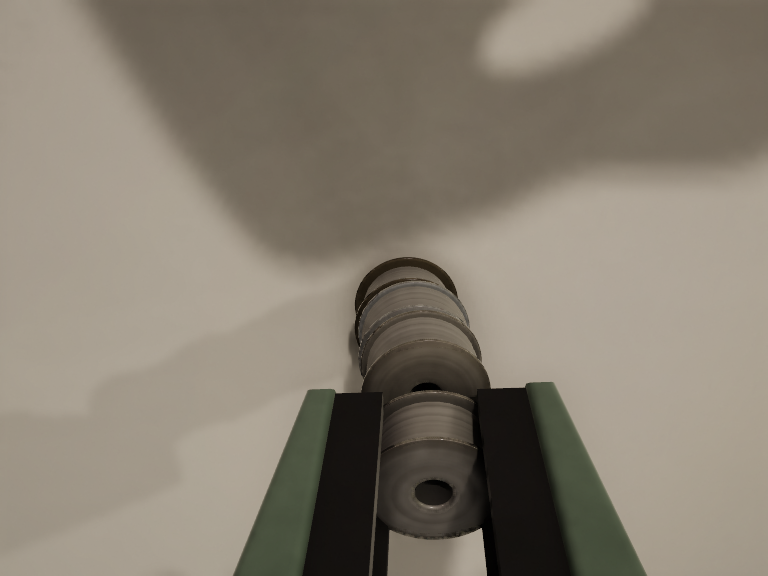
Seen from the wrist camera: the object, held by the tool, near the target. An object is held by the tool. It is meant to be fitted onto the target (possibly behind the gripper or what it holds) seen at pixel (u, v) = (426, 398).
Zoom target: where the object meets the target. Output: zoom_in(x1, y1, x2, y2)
zoom_in(310, 306, 580, 576)
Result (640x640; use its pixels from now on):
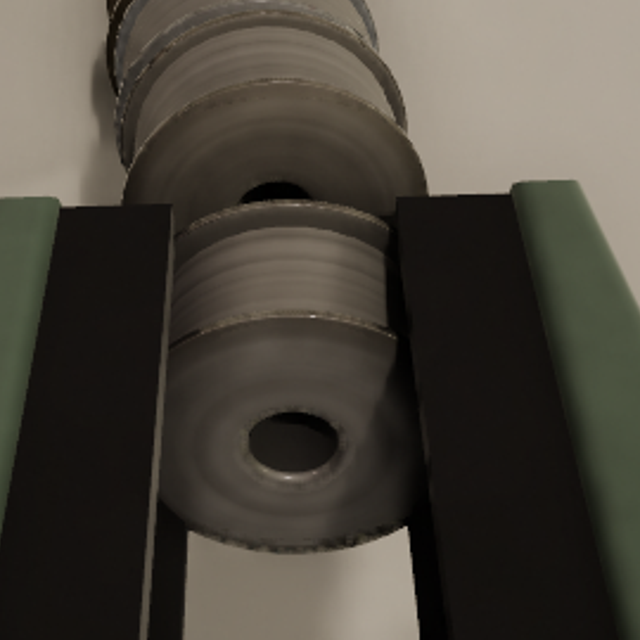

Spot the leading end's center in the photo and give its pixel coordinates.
(288, 314)

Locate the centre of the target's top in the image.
(276, 220)

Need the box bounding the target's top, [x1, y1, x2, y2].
[122, 86, 430, 343]

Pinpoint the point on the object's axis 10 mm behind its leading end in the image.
(292, 426)

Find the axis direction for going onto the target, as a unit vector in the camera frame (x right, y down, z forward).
[-0.03, -0.44, 0.90]

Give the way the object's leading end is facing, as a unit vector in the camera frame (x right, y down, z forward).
[0.03, -0.54, 0.84]

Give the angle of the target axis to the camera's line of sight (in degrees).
36 deg

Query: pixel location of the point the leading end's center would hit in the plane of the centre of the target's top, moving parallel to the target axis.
(281, 264)

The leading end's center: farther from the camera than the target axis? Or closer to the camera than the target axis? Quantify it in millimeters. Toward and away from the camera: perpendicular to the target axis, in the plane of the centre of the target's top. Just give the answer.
Farther, 4 mm

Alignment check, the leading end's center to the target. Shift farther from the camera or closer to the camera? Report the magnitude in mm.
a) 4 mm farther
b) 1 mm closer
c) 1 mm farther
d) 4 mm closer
d
